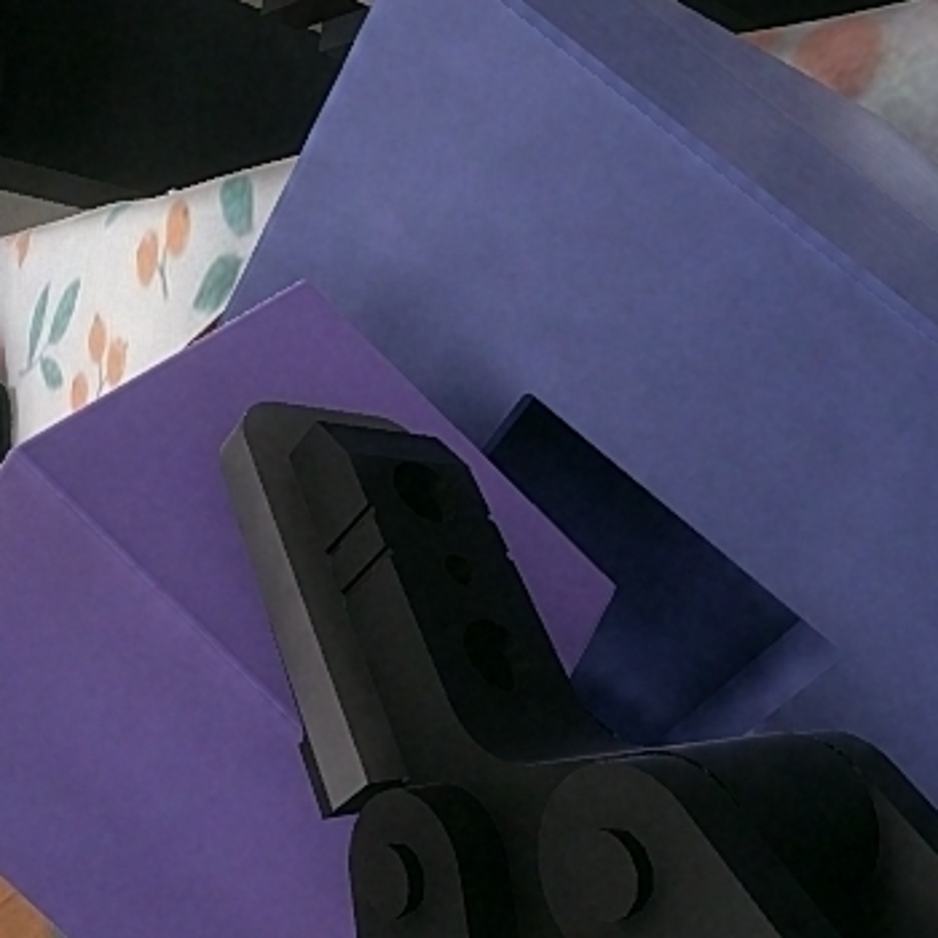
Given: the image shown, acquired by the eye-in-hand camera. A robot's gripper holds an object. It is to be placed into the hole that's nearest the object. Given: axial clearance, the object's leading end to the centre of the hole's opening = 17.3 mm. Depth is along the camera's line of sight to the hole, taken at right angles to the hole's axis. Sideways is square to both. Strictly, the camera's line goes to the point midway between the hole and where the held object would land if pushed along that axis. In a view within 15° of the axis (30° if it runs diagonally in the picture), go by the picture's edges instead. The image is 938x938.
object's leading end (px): (347, 557)
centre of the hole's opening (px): (566, 642)
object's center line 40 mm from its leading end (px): (169, 741)
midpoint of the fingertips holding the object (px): (201, 617)
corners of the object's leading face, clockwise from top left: (305, 275), (627, 588), (380, 776), (124, 532)
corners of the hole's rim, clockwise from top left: (526, 390), (853, 656), (598, 847), (341, 630)
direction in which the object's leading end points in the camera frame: [0.43, -0.47, 0.78]
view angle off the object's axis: 41°
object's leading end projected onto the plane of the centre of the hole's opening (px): (404, 502)
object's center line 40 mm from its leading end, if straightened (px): (163, 736)

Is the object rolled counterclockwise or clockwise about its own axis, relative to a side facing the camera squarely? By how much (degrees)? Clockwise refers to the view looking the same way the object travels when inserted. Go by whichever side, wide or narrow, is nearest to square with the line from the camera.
0°

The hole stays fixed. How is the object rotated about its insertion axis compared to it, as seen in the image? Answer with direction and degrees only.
clockwise 6 degrees

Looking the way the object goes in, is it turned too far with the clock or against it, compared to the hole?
With it

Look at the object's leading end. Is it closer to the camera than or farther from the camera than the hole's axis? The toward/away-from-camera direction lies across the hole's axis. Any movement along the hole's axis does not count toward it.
closer

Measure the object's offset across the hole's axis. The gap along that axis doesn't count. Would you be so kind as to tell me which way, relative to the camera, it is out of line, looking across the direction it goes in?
Toward the camera

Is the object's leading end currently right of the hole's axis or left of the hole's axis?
left

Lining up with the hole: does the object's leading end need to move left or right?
right

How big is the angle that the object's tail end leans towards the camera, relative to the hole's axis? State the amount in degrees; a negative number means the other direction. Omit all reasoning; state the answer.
0
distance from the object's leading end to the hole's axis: 31 mm
